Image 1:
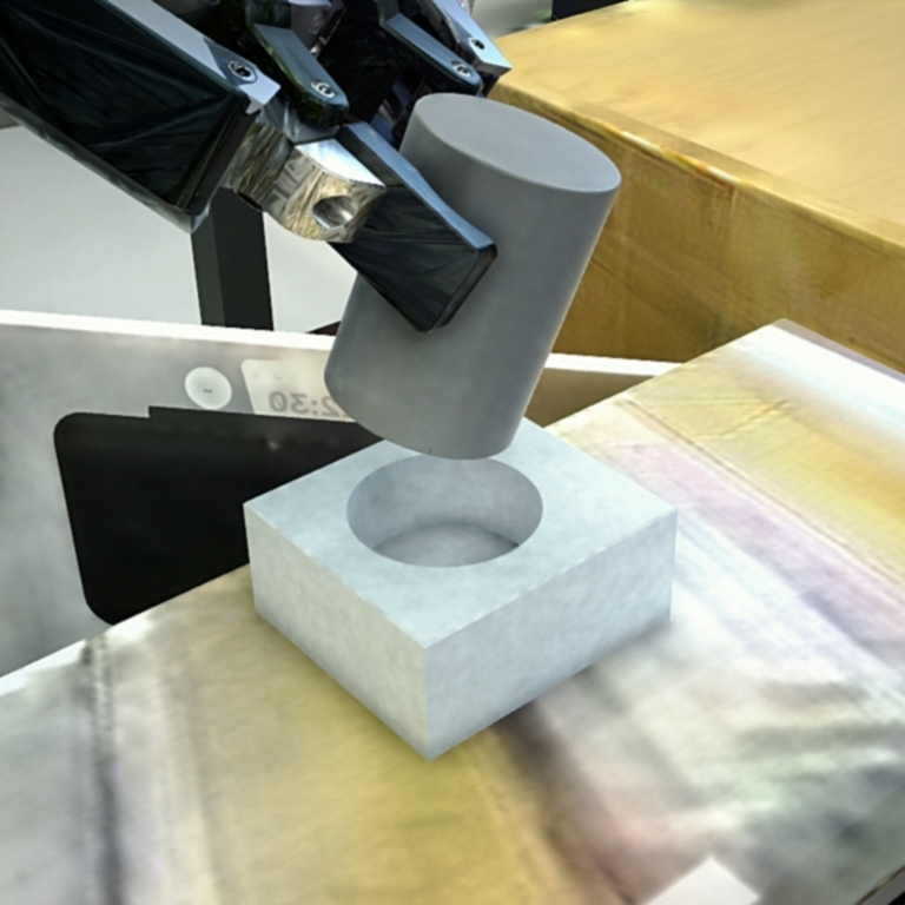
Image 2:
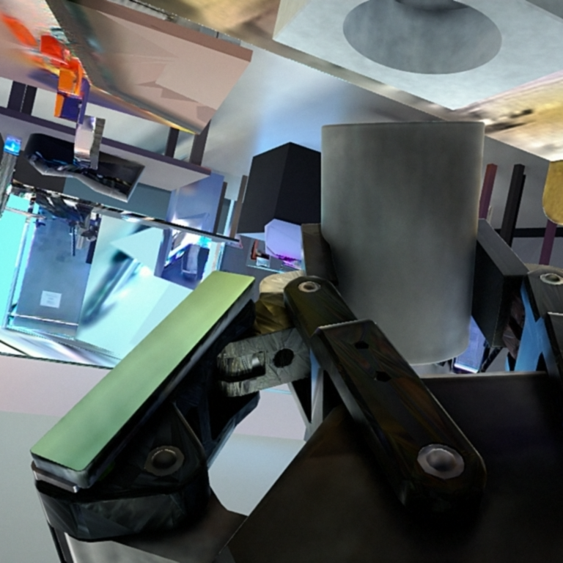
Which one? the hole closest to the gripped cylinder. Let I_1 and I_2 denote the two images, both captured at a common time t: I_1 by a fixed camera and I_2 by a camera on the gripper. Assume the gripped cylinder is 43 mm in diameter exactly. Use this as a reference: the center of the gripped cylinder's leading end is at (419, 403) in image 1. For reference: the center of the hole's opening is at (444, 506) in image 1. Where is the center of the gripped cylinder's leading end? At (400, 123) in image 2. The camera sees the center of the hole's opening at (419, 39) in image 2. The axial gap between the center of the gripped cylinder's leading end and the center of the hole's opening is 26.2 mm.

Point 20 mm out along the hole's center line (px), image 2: (404, 108)

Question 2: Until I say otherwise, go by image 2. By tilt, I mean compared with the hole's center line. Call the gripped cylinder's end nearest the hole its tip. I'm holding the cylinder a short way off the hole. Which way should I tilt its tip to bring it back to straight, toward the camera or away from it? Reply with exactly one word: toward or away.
away

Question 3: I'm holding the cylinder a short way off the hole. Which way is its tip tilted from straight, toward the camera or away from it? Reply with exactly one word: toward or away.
toward
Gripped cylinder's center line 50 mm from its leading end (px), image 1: (499, 193)
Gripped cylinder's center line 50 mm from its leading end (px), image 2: (394, 300)

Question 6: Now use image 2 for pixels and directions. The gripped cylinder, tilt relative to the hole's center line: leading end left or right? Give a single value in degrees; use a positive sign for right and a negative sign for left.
-10

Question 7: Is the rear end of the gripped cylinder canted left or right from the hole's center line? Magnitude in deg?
Right, 10°
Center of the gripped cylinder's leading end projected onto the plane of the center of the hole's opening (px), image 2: (420, 30)

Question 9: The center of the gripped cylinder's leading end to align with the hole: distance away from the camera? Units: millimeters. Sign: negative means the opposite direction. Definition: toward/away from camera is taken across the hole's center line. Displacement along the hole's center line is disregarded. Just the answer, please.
5
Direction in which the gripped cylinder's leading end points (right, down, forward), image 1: [-0.33, 0.82, 0.47]
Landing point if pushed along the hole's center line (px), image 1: (423, 503)
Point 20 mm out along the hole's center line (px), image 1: (442, 431)
